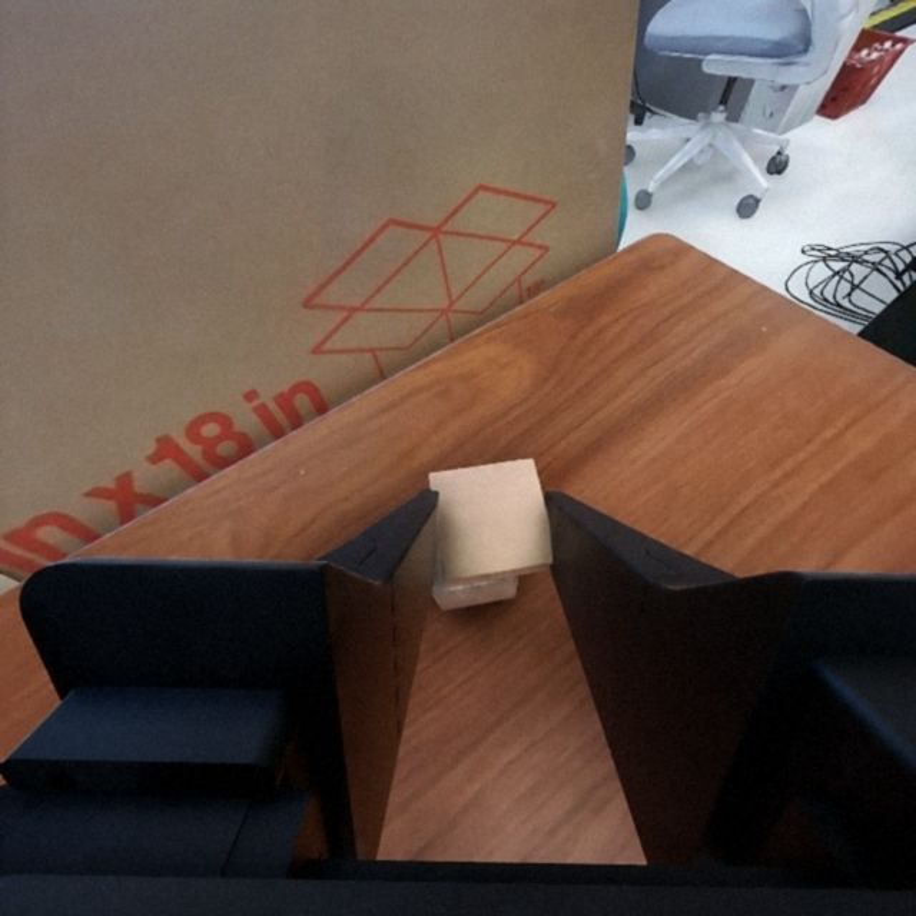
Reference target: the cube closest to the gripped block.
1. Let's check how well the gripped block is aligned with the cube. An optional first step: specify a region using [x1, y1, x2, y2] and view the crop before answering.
[380, 440, 610, 670]
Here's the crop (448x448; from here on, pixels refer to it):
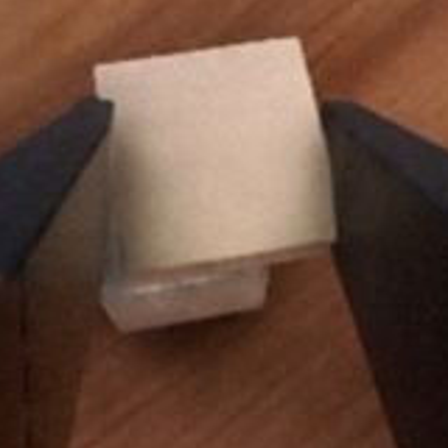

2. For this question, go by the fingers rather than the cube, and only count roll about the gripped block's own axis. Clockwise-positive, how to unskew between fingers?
+10°

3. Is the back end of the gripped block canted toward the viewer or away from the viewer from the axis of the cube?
toward

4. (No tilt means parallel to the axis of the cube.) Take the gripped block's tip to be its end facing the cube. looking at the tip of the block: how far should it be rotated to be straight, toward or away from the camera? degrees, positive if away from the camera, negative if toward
-7°

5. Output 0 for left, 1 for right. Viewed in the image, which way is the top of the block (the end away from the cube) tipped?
1

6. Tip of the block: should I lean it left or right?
Right.

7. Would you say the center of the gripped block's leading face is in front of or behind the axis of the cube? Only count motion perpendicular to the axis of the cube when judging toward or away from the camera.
in front

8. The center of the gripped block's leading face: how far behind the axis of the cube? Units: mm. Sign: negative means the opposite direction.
-3

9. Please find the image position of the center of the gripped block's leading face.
x=207, y=175

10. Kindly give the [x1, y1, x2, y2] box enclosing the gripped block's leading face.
[97, 72, 325, 289]

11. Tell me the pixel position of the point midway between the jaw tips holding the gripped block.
x=204, y=134

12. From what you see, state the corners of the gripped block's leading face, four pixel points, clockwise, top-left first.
x=97, y=100, x=280, y=72, x=325, y=255, x=125, y=289

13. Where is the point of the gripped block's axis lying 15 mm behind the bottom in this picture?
x=216, y=149

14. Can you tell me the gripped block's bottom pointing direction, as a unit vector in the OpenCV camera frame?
[-0.01, 0.39, 0.92]

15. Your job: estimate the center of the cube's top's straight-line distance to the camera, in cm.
13.9 cm

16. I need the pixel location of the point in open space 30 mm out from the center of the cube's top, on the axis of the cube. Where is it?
x=161, y=133

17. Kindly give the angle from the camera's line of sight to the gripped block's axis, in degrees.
14°

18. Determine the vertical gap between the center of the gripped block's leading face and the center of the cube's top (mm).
19 mm

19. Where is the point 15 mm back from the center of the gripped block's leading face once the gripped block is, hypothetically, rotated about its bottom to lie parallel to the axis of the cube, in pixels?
x=206, y=135

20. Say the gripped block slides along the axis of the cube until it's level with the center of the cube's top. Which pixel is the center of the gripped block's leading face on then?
x=208, y=214
